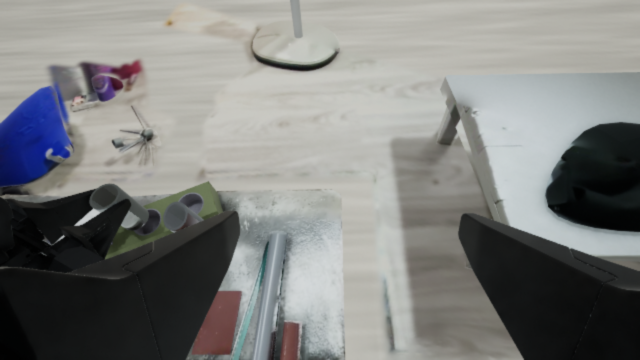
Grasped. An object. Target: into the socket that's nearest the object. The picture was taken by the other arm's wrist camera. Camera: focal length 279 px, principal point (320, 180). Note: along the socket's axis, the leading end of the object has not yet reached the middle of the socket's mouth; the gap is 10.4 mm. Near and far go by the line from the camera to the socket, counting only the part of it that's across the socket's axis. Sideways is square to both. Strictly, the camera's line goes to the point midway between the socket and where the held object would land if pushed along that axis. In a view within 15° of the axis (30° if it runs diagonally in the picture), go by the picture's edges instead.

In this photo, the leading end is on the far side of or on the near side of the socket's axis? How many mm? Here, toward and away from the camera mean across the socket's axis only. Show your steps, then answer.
Leading end at (136, 218), socket at (147, 221)
Gap along the axis ≈ 10.4 mm
Pushed straight in, it lands at (140, 221)
Its miss has a component of 5.0 px to the far side
Scale that way ≈ 0.61 px/mm
Offset = 5.0 / 0.61 = 8.2 mm
Answer: 8.2 mm to the far side
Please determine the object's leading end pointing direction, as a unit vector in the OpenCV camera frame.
[0.01, 0.53, 0.85]
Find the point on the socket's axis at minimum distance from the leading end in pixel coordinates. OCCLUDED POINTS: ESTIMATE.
(142, 218)
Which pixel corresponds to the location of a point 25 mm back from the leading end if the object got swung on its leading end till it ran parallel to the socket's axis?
(123, 211)
